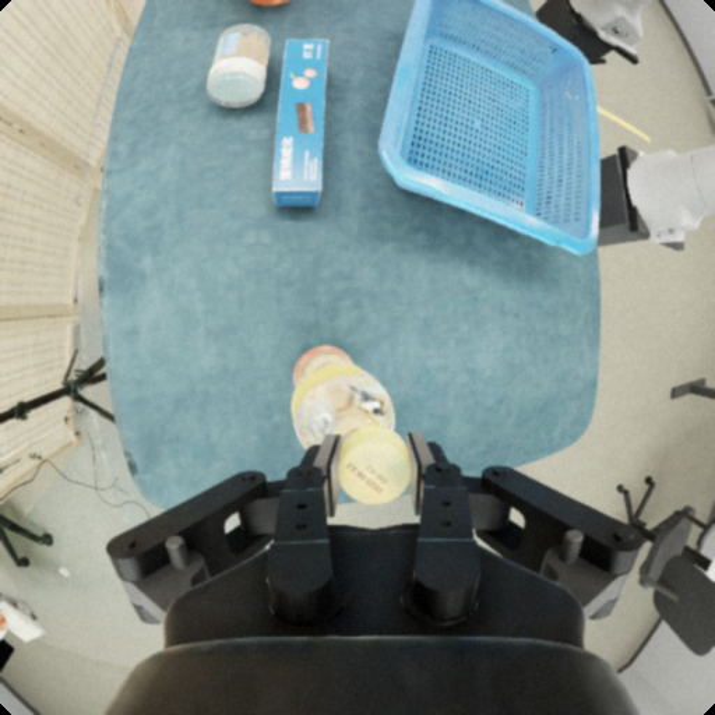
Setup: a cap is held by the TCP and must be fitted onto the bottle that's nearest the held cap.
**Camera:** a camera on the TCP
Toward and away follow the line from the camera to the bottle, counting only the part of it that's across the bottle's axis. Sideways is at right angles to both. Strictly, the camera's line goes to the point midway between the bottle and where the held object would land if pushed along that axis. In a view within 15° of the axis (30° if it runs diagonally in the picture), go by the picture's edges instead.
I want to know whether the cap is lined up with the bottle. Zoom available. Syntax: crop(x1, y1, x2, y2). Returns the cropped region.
crop(300, 380, 440, 520)
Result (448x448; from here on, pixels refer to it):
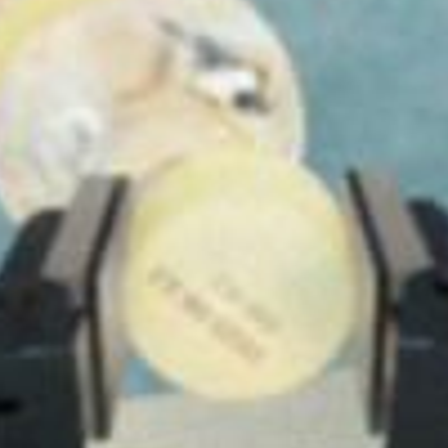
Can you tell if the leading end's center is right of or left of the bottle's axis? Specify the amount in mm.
right, 5.0 mm
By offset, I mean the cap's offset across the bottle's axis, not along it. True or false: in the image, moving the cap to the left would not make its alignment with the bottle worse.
True
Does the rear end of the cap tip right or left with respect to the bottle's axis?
left
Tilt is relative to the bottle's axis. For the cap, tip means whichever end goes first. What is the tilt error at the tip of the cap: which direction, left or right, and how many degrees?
Right, 12°
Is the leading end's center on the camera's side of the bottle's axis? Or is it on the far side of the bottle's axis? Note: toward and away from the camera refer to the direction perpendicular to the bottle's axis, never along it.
camera's side
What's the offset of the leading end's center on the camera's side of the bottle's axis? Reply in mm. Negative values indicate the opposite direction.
3.3
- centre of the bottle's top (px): (184, 218)
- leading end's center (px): (237, 250)
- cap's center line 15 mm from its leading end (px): (237, 299)
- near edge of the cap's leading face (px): (193, 156)
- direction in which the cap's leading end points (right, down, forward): [0.04, -0.15, 0.99]
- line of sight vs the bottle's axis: 25°
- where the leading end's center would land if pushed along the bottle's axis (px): (203, 187)
